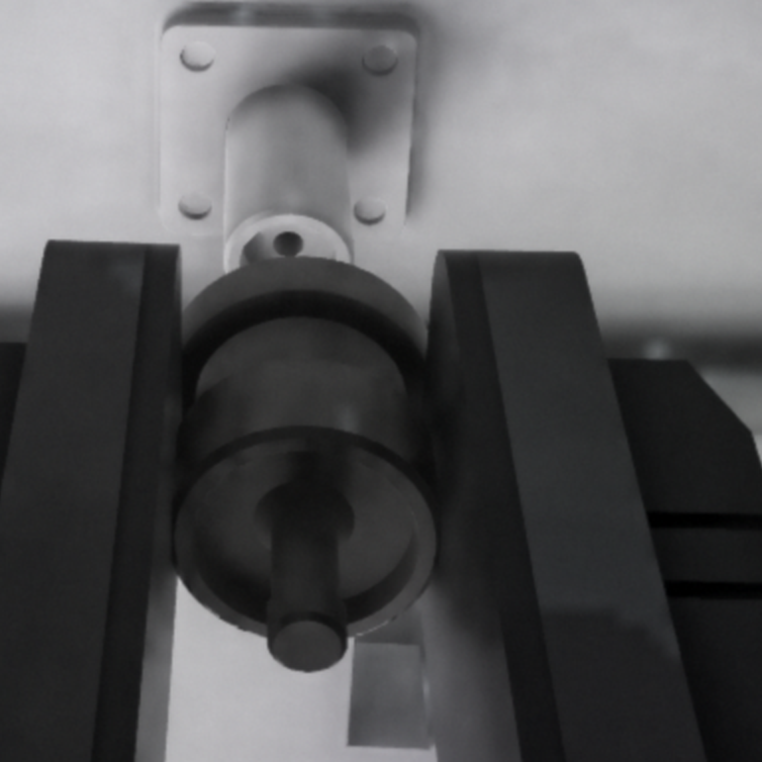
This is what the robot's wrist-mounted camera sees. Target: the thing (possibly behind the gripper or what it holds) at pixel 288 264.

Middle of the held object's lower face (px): [299, 363]
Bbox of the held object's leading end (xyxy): [167, 251, 433, 469]
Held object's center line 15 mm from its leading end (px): [304, 543]
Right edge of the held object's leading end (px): [434, 362]
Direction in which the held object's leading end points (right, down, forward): [0.08, -0.44, 0.89]
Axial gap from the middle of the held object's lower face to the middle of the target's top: 15.0 mm
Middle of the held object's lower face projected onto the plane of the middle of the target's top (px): [294, 208]
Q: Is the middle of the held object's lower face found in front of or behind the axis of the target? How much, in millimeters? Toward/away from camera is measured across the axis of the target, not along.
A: 4.3 mm in front
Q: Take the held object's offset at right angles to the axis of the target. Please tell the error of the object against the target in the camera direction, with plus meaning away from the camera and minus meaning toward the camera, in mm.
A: -4.3 mm
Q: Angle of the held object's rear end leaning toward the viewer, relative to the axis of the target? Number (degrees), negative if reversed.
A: 4
